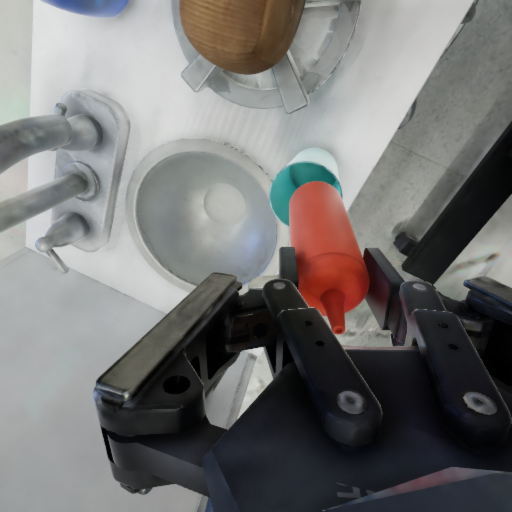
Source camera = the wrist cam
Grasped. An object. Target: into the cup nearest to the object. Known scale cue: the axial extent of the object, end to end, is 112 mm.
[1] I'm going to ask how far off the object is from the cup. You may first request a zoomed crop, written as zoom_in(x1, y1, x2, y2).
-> zoom_in(210, 110, 420, 320)
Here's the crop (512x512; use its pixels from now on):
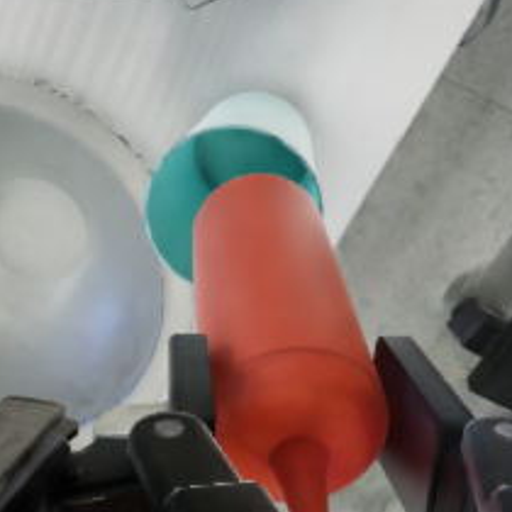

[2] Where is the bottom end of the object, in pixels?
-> (256, 232)

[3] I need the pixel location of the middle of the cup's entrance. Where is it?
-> (231, 214)

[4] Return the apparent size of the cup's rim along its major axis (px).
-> 172

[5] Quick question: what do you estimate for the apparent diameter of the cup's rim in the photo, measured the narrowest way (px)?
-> 163

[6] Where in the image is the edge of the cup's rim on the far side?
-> (210, 290)

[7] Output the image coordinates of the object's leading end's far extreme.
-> (239, 286)

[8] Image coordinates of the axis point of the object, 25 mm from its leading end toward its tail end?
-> (264, 276)

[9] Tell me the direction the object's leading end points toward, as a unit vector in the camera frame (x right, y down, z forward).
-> [0.06, -0.55, 0.83]

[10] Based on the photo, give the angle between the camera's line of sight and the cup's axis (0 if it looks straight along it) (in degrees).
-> 20

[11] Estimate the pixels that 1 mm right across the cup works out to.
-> 3.7

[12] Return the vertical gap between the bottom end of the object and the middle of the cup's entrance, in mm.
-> 5

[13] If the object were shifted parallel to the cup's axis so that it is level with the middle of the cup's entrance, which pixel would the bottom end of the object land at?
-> (258, 225)

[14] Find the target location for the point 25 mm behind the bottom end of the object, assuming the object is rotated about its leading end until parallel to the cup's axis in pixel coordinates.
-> (247, 267)

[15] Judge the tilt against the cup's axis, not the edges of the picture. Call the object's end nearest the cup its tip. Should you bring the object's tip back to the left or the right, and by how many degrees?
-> The right, 10°

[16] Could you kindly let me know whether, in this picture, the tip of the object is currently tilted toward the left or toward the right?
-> The tip is tilted toward the left.

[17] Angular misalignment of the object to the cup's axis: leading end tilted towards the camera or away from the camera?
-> towards

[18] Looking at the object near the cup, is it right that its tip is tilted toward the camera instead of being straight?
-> Yes

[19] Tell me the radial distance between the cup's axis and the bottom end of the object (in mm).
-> 8
